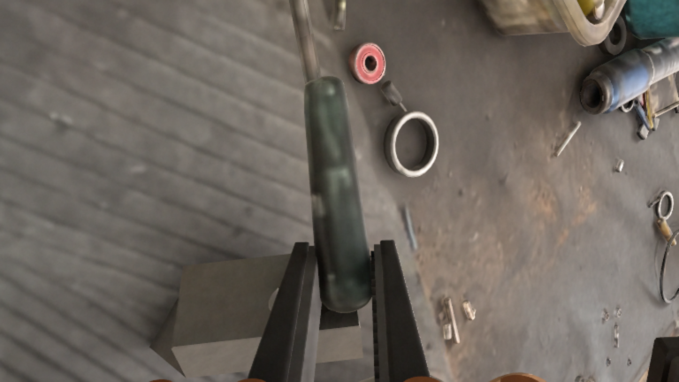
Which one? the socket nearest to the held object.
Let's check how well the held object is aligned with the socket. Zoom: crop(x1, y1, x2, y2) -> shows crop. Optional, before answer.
crop(250, 122, 510, 382)
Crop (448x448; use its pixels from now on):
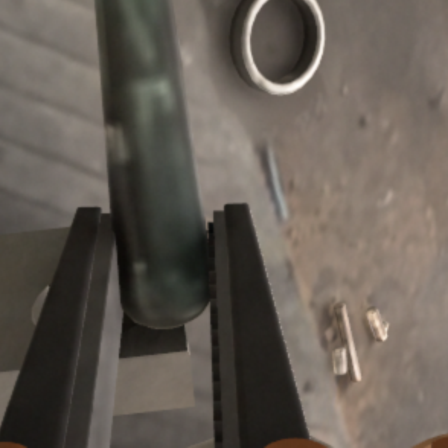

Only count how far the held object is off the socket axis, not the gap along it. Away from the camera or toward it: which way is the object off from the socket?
toward

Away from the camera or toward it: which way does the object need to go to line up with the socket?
away

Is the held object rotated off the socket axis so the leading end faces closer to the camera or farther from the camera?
closer

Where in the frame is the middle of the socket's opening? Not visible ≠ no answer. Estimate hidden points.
(91, 303)

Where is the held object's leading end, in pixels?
(169, 322)

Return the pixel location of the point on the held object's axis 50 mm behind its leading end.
(135, 71)

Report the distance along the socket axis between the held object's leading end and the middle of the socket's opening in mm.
1.7 mm

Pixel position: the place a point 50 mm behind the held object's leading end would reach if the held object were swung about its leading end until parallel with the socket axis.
(147, 129)

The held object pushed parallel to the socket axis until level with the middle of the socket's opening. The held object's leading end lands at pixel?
(170, 327)
